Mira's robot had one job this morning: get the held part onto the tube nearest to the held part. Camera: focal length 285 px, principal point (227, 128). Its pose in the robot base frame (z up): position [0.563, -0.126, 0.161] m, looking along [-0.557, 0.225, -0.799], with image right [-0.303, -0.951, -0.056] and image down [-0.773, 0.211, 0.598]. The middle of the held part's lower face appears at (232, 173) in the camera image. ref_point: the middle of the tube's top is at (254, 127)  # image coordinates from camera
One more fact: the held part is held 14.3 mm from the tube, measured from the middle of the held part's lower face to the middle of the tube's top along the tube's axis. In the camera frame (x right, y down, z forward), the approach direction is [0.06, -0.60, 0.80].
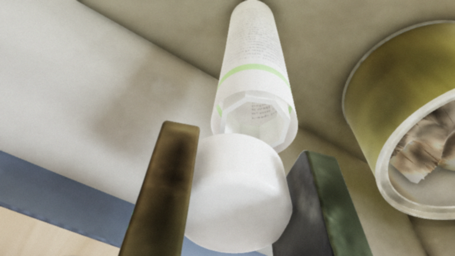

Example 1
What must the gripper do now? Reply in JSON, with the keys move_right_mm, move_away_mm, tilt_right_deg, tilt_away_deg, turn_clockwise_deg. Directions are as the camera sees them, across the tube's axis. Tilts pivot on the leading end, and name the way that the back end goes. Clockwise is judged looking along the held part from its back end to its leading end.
{"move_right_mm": 5.3, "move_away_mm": -3.4, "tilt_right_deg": -3, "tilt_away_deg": 4, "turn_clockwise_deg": 0}
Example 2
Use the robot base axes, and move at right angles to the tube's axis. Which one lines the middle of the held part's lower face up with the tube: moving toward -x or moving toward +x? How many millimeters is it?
+x, 1.8 mm
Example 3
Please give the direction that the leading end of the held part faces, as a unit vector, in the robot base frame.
[-0.05, 0.07, -1.00]
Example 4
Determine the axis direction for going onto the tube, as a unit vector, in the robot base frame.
[0.00, 0.00, -1.00]
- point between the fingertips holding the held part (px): (237, 168)
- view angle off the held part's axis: 42.2 deg
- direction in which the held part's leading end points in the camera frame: [0.01, -0.55, 0.84]
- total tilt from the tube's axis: 4.7 deg
